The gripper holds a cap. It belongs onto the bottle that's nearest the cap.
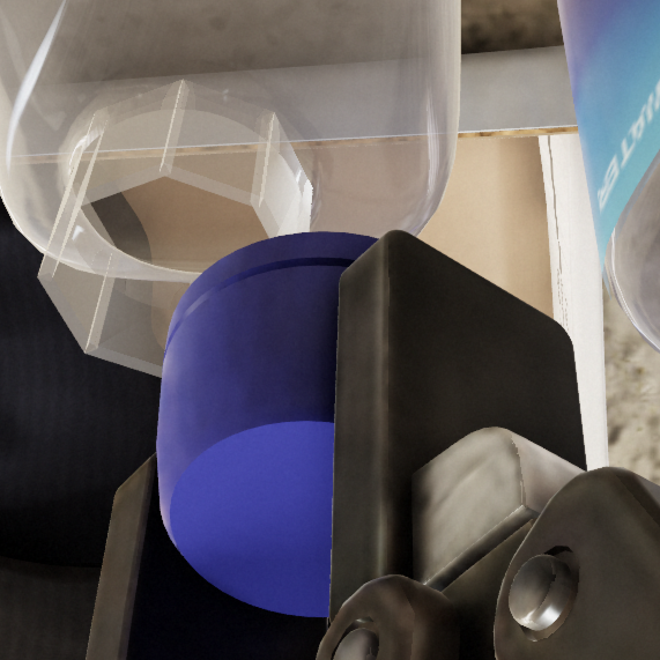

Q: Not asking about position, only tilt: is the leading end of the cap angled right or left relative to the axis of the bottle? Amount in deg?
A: 1° right
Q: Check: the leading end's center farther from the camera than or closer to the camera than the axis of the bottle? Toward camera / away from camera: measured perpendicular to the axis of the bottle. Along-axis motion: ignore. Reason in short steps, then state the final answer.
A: Leading end at (332, 351), bottle at (172, 277)
Gap along the axis ≈ 8.3 mm
Pushed straight on, it lands at (335, 302)
Its miss has a component of 6.7 px farther from the camera
Scale that way ≈ 8.25 px/mm
Offset = 6.7 / 8.25 = 0.8 mm
So: Farther
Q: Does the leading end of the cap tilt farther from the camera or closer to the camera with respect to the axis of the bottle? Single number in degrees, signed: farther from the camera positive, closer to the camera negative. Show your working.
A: If it were straight, the cap would be seen about 37° from end-on
It's seen about 44° from end-on
Its tail end leans 44 - 37 = 7° farther from the camera, so its leading end points closer to the camera
So: -7
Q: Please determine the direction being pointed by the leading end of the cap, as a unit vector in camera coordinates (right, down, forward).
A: [0.00, -0.59, 0.81]
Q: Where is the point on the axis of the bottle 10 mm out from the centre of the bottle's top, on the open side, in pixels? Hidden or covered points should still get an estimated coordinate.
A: (160, 337)
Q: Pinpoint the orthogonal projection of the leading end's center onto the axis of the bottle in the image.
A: (162, 326)
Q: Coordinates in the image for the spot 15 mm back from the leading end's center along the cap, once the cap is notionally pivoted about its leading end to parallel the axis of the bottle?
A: (327, 453)
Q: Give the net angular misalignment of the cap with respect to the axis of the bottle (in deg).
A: 7
